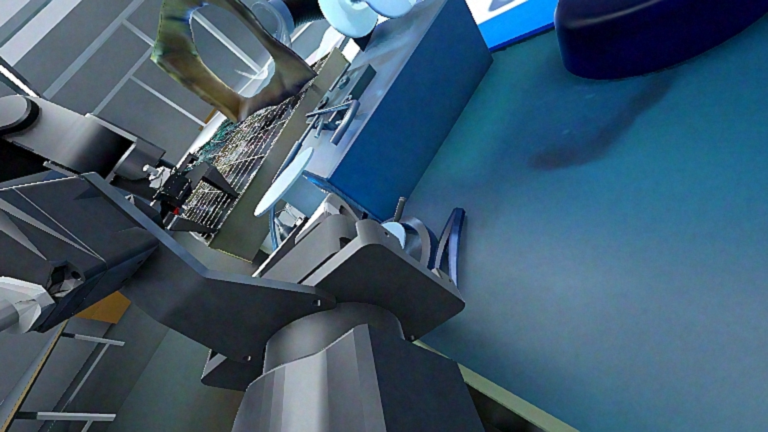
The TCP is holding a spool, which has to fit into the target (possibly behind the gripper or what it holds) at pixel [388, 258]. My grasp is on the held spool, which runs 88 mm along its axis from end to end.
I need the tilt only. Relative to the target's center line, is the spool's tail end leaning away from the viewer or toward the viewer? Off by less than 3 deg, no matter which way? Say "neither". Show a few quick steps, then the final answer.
If it were straight, the spool would be seen about 49° from end-on
It's seen about 59° from end-on
Its tail end leans 59 - 49 = 10° away from the viewer, so its leading end points toward the viewer
Final answer: away
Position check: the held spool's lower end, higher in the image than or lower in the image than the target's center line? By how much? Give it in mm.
0.3 mm higher
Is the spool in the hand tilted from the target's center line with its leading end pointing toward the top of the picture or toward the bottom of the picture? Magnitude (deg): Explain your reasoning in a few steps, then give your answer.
Leading end at (377, 252)
50 mm back along its center line: (329, 214)
If it were straight, that would be at (329, 222)
The difference has a component of 6.5 px toward the top of the picture
At about 1.47 px/mm, that's 6.5 / 1.47 = 4.4 mm
Its tail end leans asin(4.4 / 50) = 5° that way, so its leading end points toward the bottom of the picture
Final answer: 5 deg down
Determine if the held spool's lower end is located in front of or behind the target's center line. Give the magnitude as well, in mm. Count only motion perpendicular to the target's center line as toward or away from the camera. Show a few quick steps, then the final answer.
Leading end at (377, 252), target at (388, 258)
Gap along the axis ≈ 7.6 mm
Pushed straight in, it lands at (384, 255)
Its miss has a component of 5.0 px away from the viewer
Scale that way ≈ 0.86 px/mm
Offset = 5.0 / 0.86 = 5.8 mm
Final answer: 5.8 mm behind
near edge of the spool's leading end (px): (396, 262)
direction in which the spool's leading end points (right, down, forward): [0.67, 0.58, 0.46]
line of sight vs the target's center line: 47 deg
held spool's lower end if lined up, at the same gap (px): (381, 254)
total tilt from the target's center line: 10 deg
